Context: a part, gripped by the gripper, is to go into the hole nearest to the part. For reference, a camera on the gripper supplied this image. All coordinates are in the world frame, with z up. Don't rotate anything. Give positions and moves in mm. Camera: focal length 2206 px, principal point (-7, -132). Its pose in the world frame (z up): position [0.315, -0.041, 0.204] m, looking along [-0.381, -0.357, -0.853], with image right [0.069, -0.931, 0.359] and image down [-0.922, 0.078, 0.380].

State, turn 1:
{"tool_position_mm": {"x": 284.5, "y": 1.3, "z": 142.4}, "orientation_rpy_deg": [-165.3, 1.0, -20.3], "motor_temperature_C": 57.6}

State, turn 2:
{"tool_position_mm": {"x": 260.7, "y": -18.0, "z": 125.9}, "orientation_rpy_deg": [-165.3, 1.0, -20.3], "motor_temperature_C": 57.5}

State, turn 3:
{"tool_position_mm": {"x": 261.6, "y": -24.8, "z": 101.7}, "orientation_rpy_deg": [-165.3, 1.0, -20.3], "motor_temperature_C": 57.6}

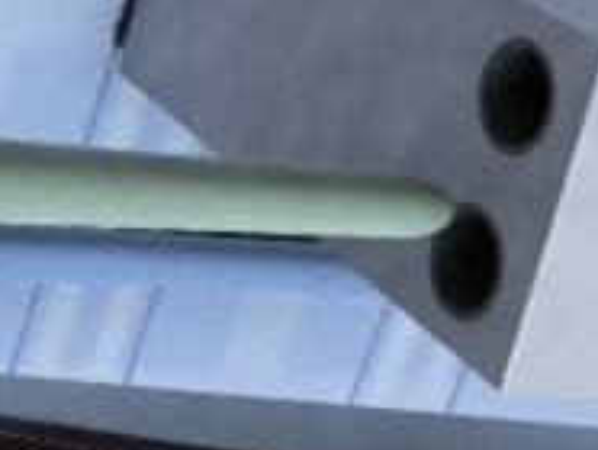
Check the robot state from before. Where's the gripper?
{"x": 261.6, "y": -24.8, "z": 101.7}
